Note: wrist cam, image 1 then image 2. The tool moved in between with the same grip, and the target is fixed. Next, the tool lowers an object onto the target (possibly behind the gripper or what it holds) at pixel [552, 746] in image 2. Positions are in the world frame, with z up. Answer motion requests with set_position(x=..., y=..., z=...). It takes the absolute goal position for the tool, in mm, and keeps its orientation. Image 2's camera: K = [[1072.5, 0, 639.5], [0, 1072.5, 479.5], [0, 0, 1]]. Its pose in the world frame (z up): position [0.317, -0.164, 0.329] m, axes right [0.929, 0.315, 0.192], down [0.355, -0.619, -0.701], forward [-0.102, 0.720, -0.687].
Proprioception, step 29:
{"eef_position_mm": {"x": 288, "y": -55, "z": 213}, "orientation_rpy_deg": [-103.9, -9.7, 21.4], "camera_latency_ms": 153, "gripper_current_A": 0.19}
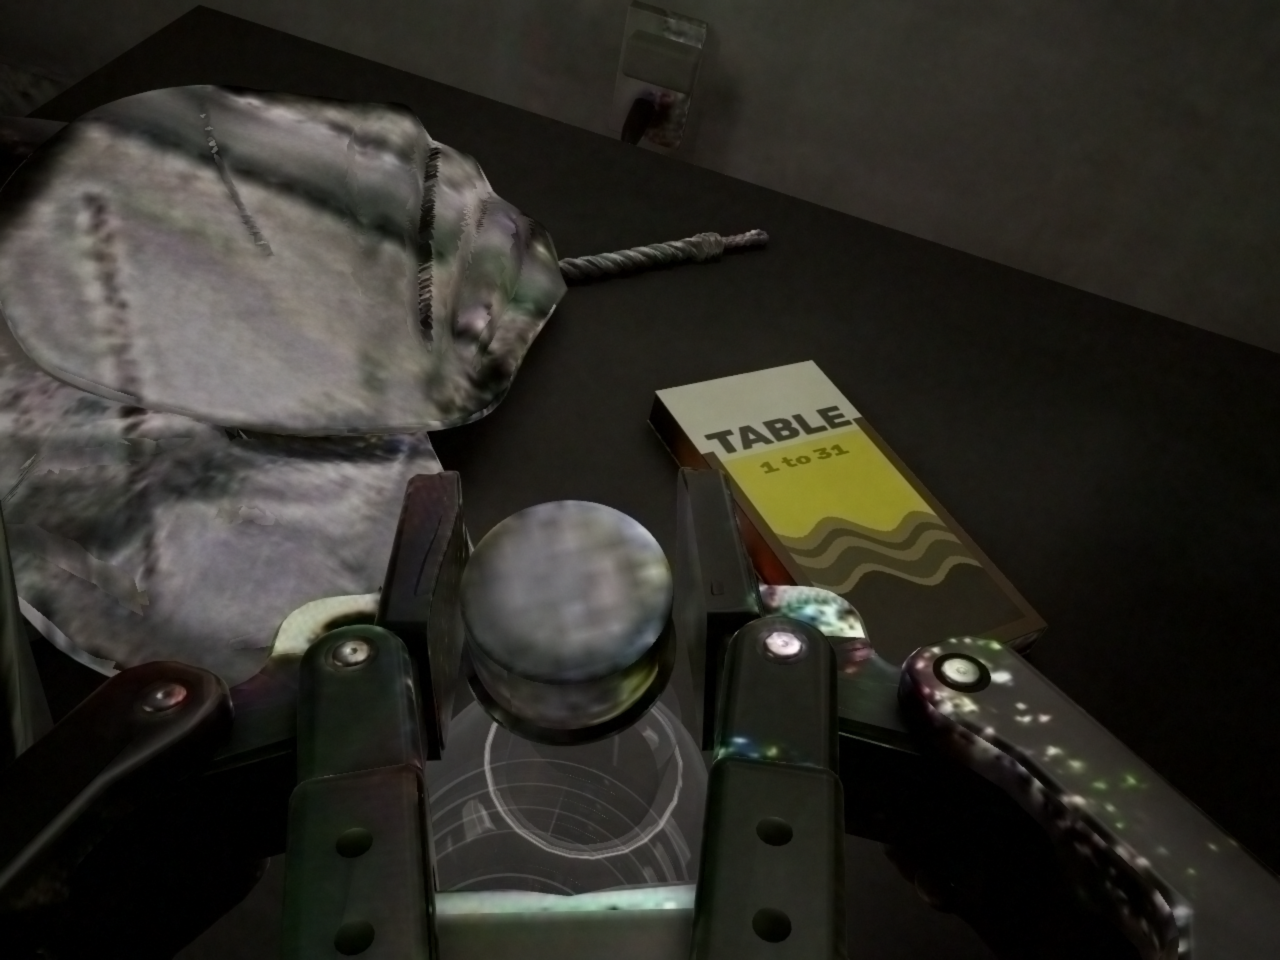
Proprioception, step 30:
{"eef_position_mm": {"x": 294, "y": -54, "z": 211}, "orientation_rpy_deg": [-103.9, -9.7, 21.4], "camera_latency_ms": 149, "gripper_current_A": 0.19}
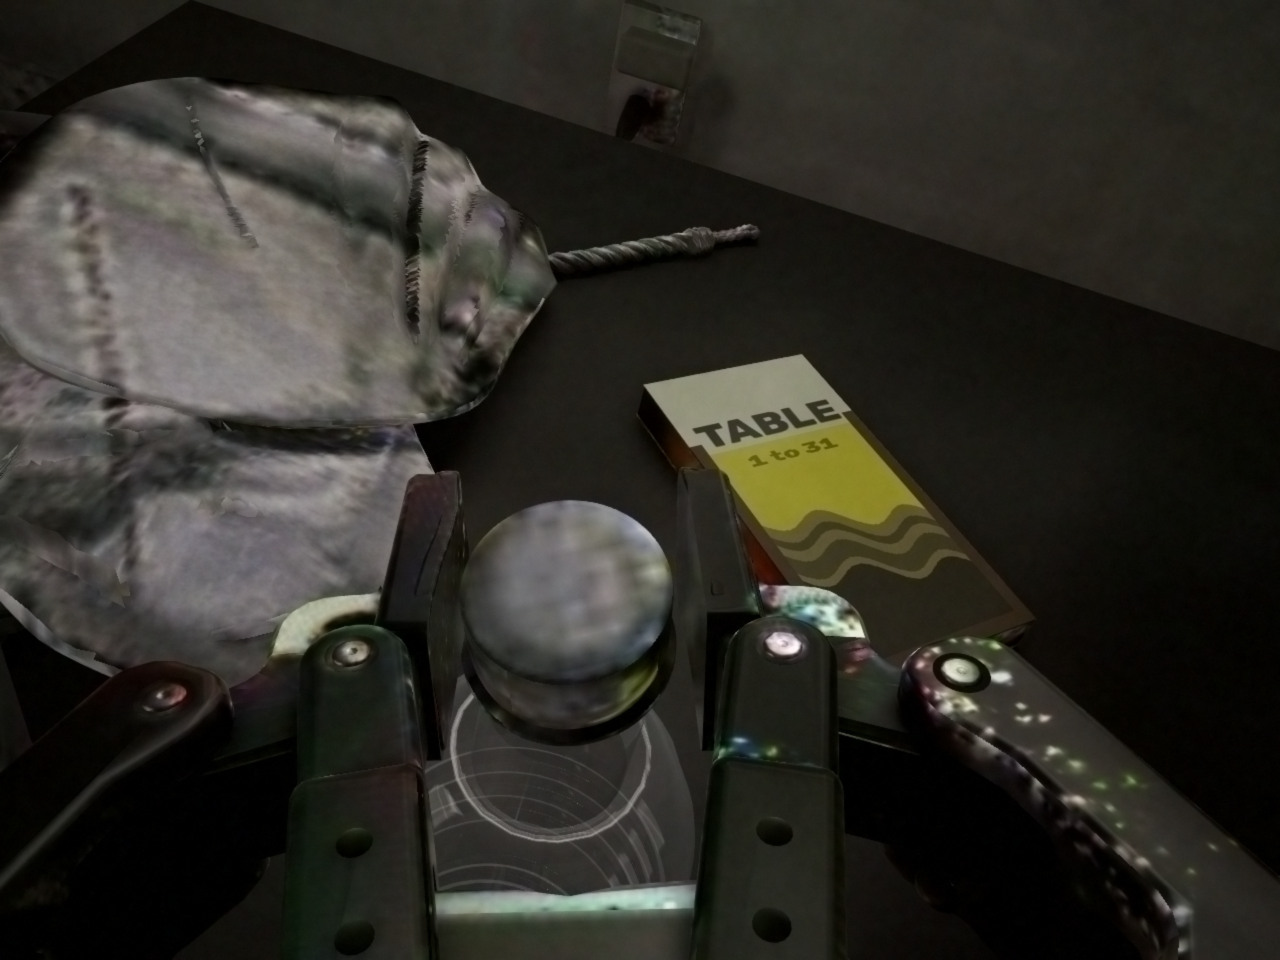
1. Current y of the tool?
-54 mm
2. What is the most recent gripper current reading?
0.19 A
